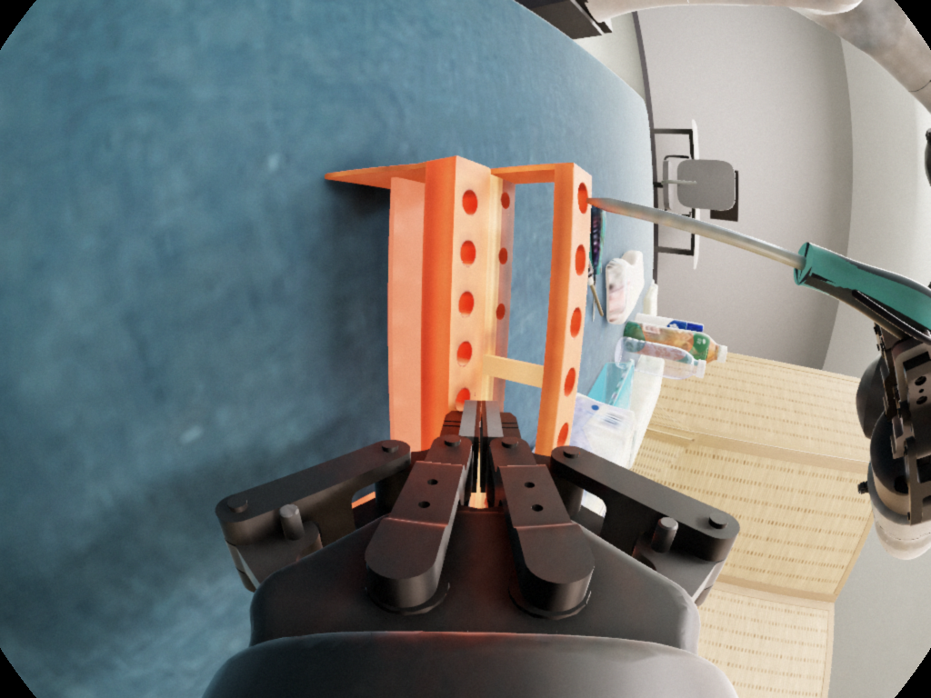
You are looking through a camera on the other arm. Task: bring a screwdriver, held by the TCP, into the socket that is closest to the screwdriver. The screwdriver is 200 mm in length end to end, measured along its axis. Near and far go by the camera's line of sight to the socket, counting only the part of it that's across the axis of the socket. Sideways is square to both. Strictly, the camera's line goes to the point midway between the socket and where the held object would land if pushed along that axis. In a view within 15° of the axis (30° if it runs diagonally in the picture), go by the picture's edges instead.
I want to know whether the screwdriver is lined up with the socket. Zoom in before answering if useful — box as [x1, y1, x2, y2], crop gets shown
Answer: [560, 140, 660, 240]
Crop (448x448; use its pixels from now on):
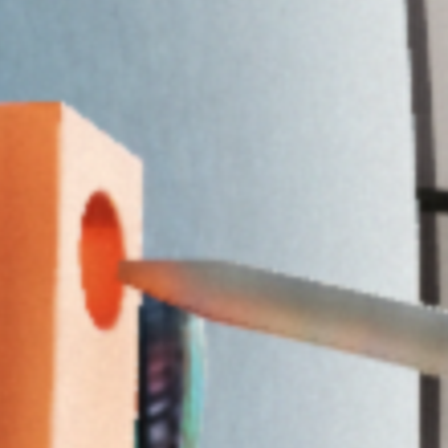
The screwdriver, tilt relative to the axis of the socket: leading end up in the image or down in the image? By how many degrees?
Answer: 11 degrees up
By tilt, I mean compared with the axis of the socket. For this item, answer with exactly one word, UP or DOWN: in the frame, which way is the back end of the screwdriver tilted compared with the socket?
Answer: DOWN
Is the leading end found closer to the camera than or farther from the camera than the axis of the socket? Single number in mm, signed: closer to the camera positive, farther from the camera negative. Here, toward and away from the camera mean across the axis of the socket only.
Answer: -2
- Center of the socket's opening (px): (104, 260)
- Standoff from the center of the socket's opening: 1 mm
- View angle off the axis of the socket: 71 degrees
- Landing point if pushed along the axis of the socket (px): (110, 269)
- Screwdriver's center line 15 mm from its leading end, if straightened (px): (280, 273)
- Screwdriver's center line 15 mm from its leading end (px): (282, 304)
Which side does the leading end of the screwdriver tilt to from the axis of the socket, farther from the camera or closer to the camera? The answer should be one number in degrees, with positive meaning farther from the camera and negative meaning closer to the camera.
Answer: -11
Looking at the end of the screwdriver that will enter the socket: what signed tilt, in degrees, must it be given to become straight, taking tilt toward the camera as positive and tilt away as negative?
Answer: -11°
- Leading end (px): (118, 269)
